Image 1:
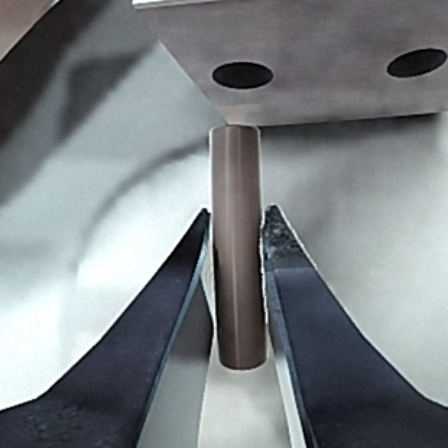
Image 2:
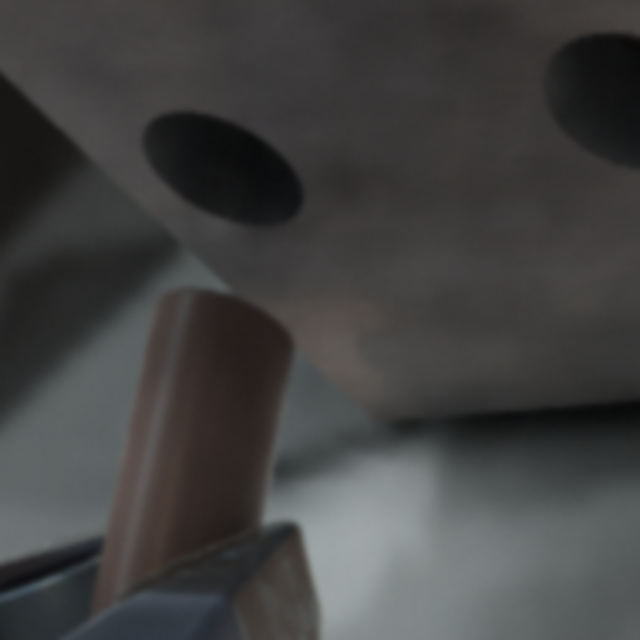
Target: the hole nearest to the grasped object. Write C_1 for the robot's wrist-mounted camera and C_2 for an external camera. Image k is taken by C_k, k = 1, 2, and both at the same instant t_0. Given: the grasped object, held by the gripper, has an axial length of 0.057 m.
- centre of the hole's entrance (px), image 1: (242,76)
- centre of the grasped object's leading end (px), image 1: (234,129)
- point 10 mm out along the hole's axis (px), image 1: (243,119)
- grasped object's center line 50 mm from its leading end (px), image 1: (242,331)
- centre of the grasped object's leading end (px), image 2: (227,323)
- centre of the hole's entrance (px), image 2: (223,171)
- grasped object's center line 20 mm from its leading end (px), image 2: (187,527)
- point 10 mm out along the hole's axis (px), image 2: (198,266)
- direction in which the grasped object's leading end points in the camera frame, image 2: [0.09, -0.88, 0.47]
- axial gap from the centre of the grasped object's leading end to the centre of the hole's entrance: 10 mm
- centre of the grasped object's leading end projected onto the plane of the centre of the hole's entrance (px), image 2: (248,234)
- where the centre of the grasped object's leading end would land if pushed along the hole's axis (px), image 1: (234,91)
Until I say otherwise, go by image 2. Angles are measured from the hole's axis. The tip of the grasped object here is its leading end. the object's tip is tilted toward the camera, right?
yes
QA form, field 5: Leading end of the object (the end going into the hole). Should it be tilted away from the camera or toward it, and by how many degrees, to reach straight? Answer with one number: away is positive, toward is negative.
4°
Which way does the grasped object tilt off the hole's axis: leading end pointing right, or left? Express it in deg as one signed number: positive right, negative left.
-2
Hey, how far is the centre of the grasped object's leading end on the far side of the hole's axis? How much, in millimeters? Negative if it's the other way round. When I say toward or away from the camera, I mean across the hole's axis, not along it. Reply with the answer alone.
+10
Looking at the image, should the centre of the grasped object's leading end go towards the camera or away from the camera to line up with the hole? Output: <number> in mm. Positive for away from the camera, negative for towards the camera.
-10
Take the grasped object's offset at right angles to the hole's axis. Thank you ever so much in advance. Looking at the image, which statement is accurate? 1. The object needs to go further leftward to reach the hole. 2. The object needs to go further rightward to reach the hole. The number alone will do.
1
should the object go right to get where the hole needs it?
no
